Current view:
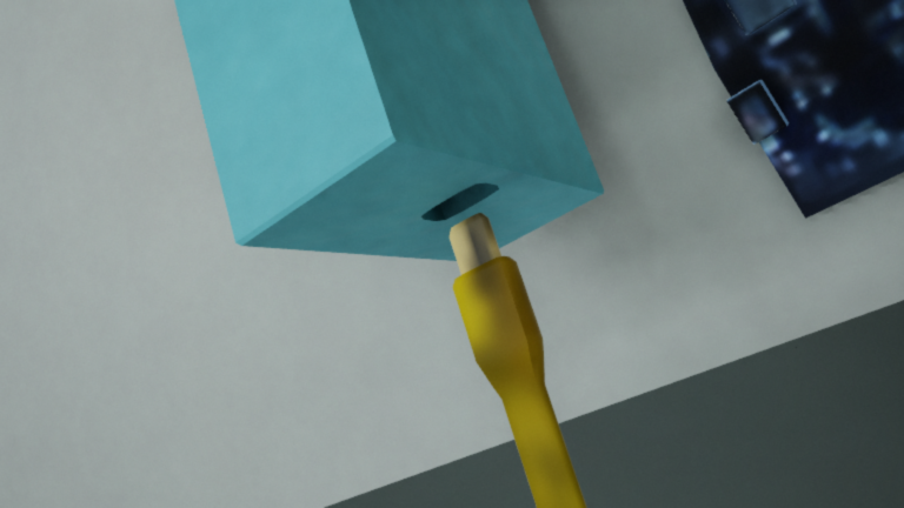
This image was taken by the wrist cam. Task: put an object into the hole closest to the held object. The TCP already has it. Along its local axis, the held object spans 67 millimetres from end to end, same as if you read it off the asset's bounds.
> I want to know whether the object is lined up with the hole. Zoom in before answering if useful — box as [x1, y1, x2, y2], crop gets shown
[210, 58, 660, 508]
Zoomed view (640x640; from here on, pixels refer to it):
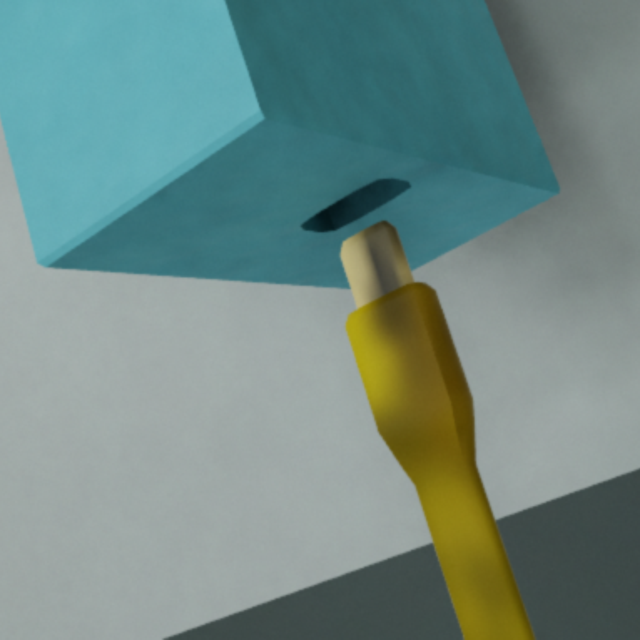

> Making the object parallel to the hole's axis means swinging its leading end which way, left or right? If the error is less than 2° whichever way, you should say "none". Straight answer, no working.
none

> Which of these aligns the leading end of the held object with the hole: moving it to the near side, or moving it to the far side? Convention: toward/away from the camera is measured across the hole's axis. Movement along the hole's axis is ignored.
Far side

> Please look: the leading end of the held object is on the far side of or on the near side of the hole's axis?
Near side
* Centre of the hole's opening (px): [355, 206]
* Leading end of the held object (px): [364, 232]
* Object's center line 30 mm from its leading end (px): [466, 540]
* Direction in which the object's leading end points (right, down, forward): [-0.29, -0.91, 0.28]

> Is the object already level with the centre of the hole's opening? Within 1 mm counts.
No
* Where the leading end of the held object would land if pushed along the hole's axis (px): [350, 190]
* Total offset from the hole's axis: 5 mm
